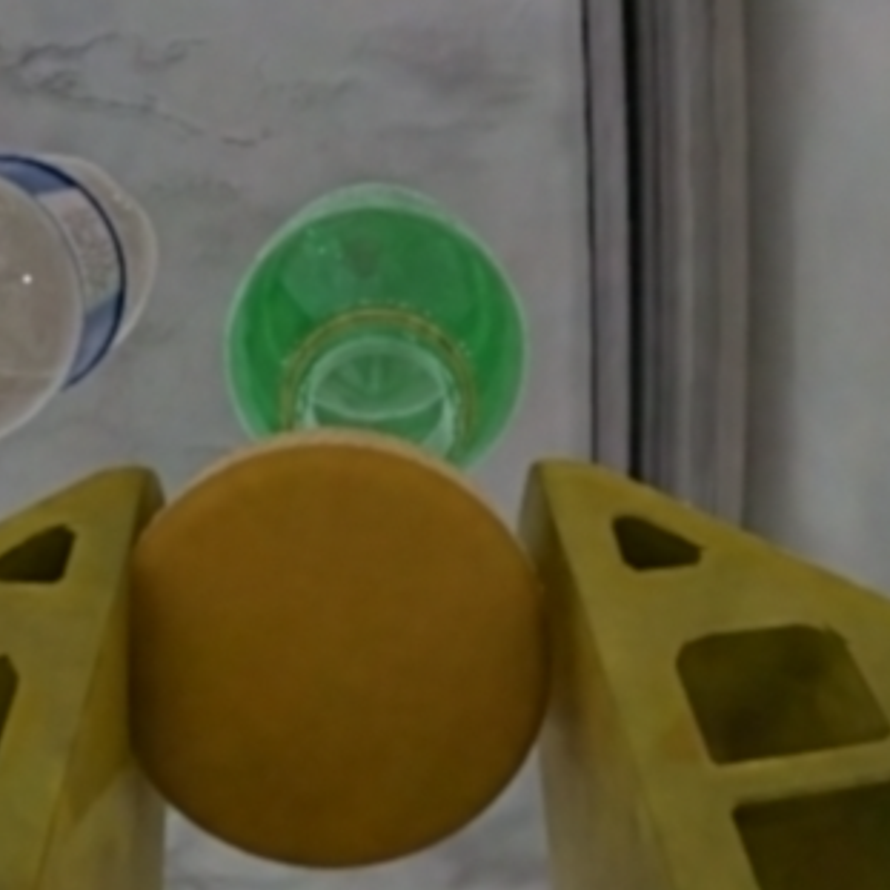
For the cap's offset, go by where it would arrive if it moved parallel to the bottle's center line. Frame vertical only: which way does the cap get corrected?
Toward the bottom
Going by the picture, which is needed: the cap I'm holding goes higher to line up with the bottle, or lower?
lower
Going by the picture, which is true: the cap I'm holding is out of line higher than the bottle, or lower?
higher
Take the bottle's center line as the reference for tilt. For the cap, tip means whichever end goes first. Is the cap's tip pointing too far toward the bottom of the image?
Yes
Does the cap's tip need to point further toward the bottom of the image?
No
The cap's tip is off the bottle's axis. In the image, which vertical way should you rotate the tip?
Up
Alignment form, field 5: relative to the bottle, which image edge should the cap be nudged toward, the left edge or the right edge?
Right edge
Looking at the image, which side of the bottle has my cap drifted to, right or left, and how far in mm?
Left, 4.3 mm
